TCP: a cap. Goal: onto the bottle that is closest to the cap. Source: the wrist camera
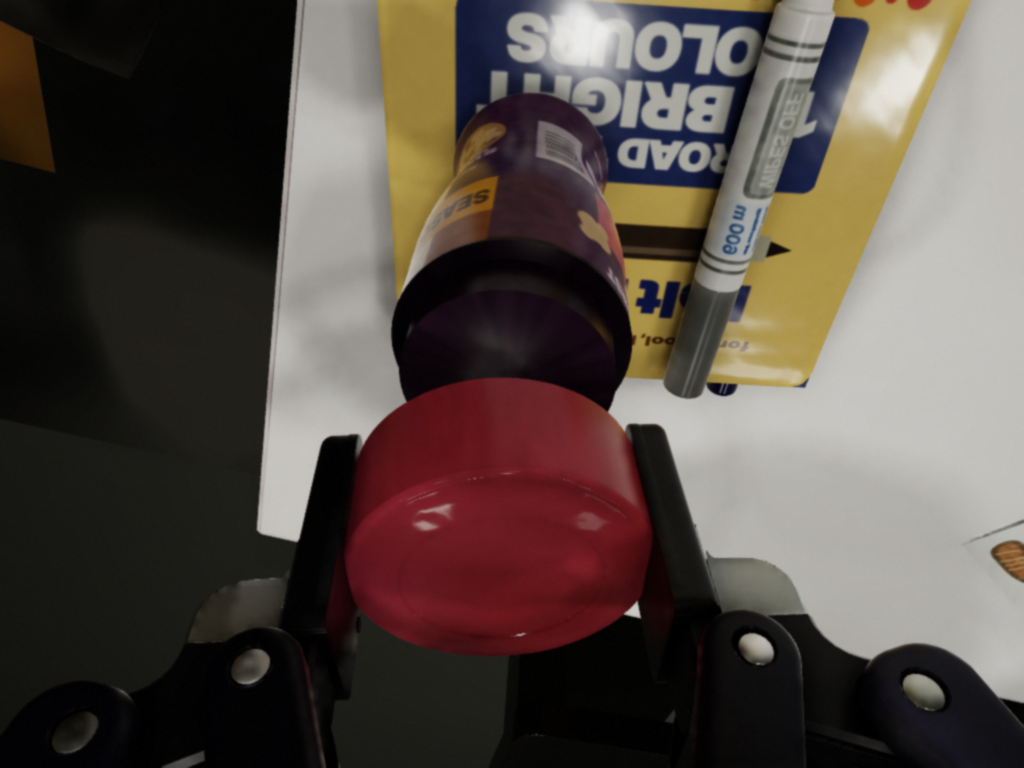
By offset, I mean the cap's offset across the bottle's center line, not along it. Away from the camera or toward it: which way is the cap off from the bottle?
away

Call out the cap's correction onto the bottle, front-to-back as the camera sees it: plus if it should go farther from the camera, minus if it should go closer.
-7 mm

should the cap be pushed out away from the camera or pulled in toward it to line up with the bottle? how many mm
pulled in toward the camera, 7 mm

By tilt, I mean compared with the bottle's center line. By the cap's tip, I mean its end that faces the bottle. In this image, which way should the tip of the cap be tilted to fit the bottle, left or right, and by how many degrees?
Right, 7 degrees
